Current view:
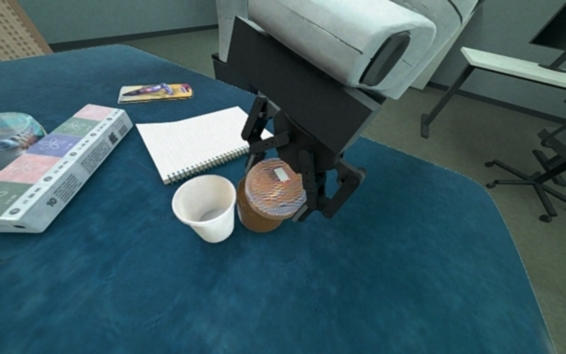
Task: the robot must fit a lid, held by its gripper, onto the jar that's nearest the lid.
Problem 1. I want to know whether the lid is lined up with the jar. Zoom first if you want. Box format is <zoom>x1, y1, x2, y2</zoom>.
<zoom>210, 120, 370, 280</zoom>
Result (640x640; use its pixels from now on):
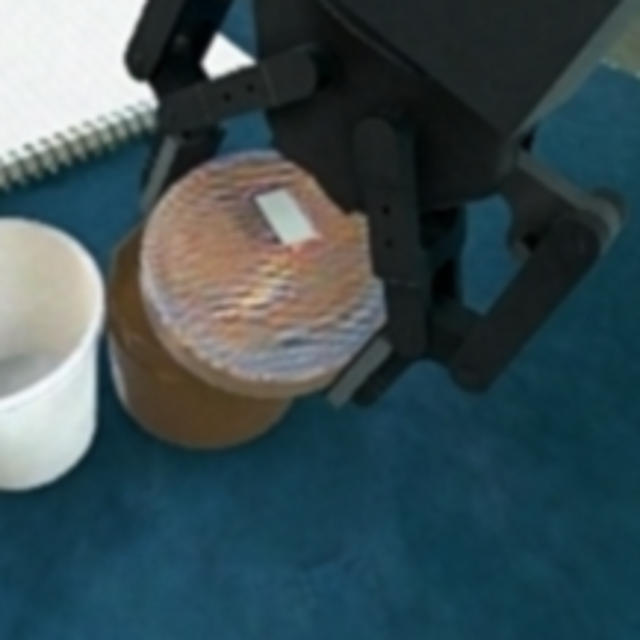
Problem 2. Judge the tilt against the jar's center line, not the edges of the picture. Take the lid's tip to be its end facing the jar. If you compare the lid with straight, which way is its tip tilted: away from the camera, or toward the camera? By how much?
Away from the camera, 12 degrees
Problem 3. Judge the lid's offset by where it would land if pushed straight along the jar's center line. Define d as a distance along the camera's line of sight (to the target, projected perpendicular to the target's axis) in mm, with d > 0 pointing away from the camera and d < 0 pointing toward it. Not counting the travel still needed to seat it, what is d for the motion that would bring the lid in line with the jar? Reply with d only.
12.6
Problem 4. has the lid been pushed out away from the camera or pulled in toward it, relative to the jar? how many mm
pulled in toward the camera, 12.6 mm
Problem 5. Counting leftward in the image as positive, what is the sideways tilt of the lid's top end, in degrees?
-3°
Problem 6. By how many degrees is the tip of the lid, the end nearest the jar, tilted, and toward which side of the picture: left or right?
3° to the left
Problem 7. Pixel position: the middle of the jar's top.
(213, 276)
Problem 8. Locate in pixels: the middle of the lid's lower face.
(266, 276)
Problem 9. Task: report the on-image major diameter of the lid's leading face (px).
249 px
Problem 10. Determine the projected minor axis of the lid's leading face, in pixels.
222 px
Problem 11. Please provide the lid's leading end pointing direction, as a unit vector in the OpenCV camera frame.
[-0.16, 0.49, 0.86]
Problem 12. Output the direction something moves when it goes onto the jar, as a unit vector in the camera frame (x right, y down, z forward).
[-0.11, 0.66, 0.74]
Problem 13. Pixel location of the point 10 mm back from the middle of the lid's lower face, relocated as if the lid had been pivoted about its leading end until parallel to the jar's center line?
(269, 257)
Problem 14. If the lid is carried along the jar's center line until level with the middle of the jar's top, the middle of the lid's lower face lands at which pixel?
(262, 308)
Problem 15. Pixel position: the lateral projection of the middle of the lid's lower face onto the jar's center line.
(214, 242)
